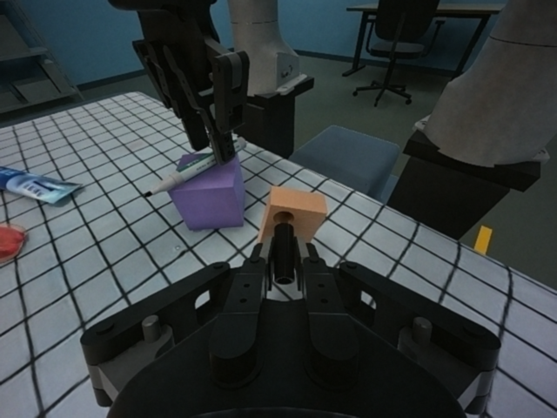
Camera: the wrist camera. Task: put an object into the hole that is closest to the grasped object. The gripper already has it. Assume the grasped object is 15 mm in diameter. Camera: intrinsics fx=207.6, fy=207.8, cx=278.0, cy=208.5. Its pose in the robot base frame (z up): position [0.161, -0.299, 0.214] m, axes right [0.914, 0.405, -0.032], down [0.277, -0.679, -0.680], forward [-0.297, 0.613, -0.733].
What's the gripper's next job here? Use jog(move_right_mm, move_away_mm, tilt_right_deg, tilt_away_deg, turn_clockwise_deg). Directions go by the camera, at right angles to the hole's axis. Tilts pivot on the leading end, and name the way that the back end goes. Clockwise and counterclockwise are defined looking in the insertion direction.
jog(-0.1, -6.0, 0, -2, 0)
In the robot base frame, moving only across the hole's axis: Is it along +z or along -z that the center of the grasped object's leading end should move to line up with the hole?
+z
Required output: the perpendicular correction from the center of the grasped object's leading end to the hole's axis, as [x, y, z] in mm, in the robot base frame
[-0.1, 0.0, 6.0]
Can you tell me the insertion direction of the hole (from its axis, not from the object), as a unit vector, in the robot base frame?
[-0.40, 0.92, 0.00]
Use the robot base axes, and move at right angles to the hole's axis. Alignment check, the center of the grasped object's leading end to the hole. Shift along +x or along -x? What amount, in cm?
0.01 cm -x
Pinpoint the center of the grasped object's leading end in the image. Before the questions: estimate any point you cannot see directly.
[284, 228]
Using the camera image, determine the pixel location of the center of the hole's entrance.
[283, 218]
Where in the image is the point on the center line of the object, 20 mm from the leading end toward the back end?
[284, 251]
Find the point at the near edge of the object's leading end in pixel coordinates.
[283, 222]
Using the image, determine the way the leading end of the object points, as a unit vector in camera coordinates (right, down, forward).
[0.01, -0.75, 0.66]
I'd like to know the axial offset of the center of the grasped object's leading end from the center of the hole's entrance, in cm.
0.52
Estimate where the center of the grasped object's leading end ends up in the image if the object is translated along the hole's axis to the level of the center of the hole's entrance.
[283, 223]
